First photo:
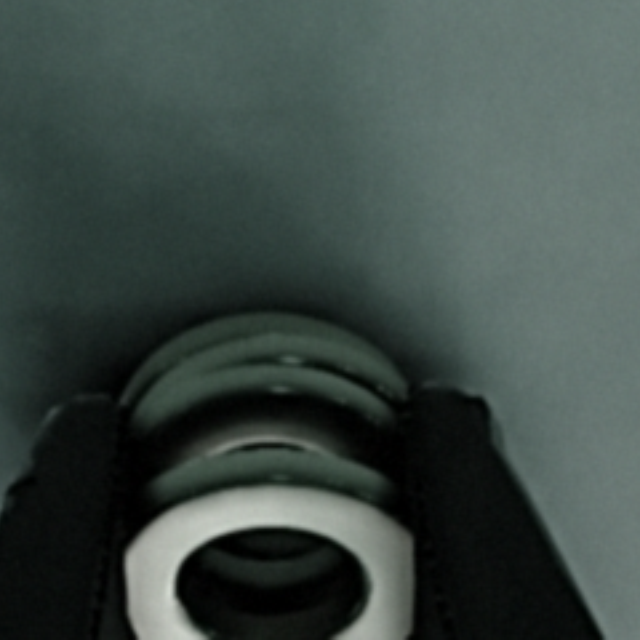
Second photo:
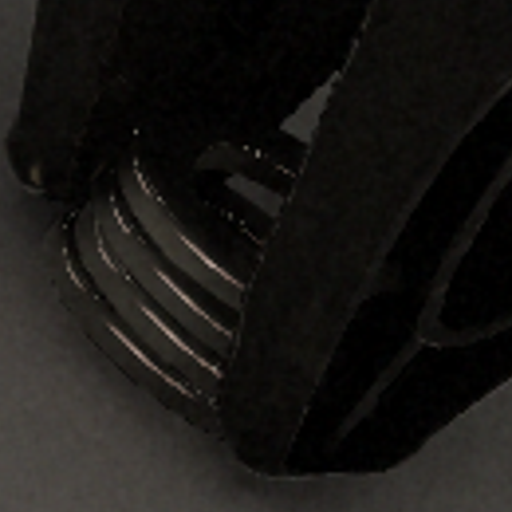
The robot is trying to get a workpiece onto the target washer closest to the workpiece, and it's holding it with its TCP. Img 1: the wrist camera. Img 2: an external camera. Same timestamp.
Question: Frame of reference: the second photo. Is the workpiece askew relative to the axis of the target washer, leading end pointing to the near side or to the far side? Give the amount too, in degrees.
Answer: Far side, 7°
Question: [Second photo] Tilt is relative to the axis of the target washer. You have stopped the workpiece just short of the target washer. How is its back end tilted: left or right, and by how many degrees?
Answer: Left, 4°
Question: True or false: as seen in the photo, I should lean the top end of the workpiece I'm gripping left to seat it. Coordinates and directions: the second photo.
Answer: False
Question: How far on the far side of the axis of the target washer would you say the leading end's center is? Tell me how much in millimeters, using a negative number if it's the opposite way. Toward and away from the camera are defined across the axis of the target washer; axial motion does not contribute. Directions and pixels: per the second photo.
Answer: -0.4
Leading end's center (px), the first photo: (269, 555)
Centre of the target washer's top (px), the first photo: (269, 519)
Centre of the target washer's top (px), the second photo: (244, 262)
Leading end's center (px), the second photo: (260, 235)
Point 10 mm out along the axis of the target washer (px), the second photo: (349, 136)
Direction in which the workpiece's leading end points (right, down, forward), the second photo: [-0.54, 0.72, 0.44]
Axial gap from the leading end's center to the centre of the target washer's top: 2.0 mm
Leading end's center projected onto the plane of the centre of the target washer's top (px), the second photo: (239, 260)
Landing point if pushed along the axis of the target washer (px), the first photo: (268, 525)
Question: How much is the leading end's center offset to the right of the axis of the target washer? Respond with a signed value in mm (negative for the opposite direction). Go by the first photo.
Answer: -0.1
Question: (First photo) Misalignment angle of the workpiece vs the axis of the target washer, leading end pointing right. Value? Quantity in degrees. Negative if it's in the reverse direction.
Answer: 0
